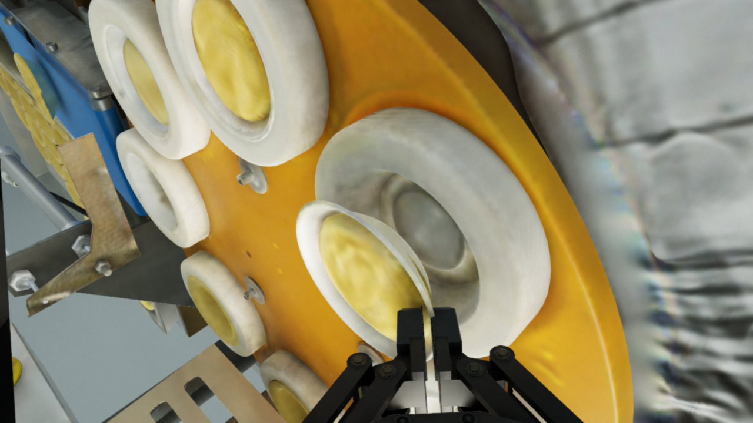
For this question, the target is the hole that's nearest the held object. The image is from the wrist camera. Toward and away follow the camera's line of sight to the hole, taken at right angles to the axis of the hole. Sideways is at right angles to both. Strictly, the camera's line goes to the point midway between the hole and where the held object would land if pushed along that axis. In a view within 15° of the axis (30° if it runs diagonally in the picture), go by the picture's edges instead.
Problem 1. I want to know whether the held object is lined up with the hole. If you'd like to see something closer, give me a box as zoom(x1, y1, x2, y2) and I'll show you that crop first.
zoom(270, 110, 560, 400)
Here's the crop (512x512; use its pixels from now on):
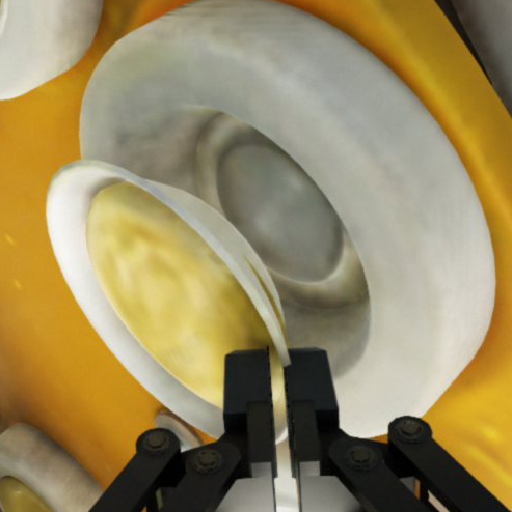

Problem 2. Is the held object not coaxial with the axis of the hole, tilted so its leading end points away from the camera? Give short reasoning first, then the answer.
If it were straight, the held object would be seen about 59° from end-on
It's seen about 62° from end-on
Its tail end leans 62 - 59 = 3° away from the camera, so its leading end points toward the camera
Final answer: No

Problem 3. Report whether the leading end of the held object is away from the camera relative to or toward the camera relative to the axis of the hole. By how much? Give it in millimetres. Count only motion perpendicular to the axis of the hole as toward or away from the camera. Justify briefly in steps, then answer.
Leading end at (203, 273), hole at (235, 250)
Gap along the axis ≈ 4.4 mm
Pushed straight in, it lands at (216, 263)
Its miss has a component of 22.8 px away from the camera
Scale that way ≈ 2.41 px/mm
Offset = 22.8 / 2.41 = 9.5 mm
Final answer: Away, 9.5 mm

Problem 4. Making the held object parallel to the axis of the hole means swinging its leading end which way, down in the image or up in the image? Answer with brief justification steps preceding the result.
Leading end at (203, 273)
10 mm back along its center line: (173, 298)
If it were straight, that would be at (172, 296)
The difference has a component of 1.7 px down in the image
At about 4.55 px/mm, that's 1.7 / 4.55 = 0.4 mm
Its tail end leans asin(0.4 / 10) = 2° that way, so its leading end points up in the image
Final answer: Down

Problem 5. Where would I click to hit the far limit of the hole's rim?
(174, 297)

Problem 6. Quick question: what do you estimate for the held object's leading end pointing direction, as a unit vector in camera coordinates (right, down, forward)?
[0.69, -0.51, 0.52]
